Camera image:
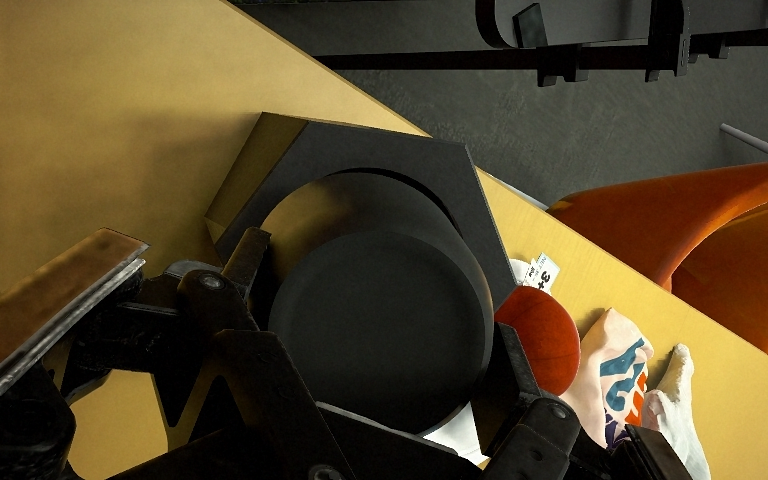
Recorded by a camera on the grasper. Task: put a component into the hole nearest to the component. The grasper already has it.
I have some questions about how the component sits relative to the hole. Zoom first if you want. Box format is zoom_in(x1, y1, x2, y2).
zoom_in(110, 110, 480, 480)
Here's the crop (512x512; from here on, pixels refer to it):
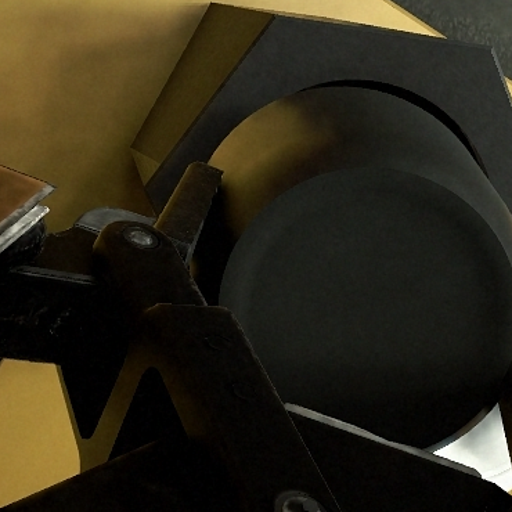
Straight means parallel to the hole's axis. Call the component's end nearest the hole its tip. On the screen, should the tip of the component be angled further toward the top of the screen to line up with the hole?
Yes
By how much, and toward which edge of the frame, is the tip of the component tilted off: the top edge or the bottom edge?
4° toward the bottom edge
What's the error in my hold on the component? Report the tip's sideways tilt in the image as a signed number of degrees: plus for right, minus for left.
-3°
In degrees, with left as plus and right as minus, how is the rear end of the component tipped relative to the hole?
-3°
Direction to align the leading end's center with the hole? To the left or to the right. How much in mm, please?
3.9 mm right
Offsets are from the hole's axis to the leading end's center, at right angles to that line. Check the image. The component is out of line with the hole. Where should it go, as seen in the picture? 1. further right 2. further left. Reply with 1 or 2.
1
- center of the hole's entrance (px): [358, 216]
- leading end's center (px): [345, 239]
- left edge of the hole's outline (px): [218, 217]
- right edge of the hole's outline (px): [495, 214]
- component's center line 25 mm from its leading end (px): [352, 259]
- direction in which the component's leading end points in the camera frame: [-0.10, -0.12, 0.99]
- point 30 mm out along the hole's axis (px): [360, 242]
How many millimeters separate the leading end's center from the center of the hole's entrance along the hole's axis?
Hard to tell from nearly end-on: roughly 8 to 34 mm. A look from the side would help.
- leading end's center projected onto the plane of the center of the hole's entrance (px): [344, 214]
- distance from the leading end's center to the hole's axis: 3.9 mm
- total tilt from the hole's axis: 5 degrees
